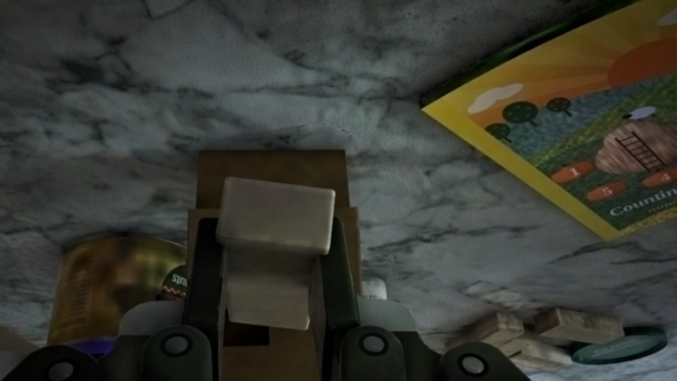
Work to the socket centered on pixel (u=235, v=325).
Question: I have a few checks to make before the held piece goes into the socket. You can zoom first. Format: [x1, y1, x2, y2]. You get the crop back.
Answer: [150, 151, 380, 381]
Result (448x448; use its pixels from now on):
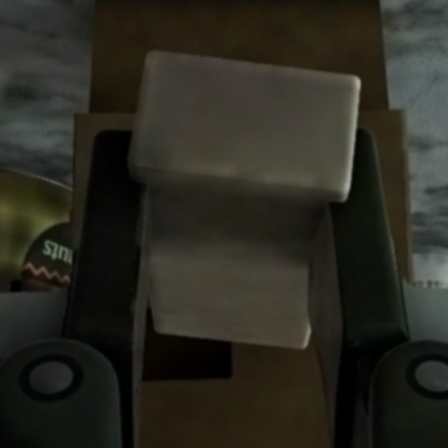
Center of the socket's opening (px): (166, 340)
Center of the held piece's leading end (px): (236, 299)
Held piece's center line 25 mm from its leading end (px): (238, 253)
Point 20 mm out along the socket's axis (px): (161, 334)

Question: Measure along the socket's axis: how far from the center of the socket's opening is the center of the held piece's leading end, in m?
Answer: Unclear from nearly end-on: roughly 0.0260 to 0.0540 m. A look from the side would help.
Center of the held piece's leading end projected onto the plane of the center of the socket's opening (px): (234, 317)
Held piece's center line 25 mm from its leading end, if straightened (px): (237, 285)

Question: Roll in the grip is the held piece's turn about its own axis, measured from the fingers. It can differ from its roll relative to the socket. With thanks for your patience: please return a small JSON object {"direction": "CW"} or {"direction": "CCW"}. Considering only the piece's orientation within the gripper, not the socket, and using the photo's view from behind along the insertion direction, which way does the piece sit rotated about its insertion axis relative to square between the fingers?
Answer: {"direction": "CW"}

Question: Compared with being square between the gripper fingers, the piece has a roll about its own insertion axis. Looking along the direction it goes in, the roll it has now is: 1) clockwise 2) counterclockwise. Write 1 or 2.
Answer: 1

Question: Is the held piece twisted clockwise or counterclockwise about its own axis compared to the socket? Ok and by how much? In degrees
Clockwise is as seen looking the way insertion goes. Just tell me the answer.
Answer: Clockwise, 8°

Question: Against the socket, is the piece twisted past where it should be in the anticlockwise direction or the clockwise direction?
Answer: clockwise

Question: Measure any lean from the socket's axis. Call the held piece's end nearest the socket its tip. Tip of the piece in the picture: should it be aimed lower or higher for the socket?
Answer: higher

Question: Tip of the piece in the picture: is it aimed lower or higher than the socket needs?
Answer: lower

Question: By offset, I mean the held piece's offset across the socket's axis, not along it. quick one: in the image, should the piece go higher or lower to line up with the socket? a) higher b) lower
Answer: b

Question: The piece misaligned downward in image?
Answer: No
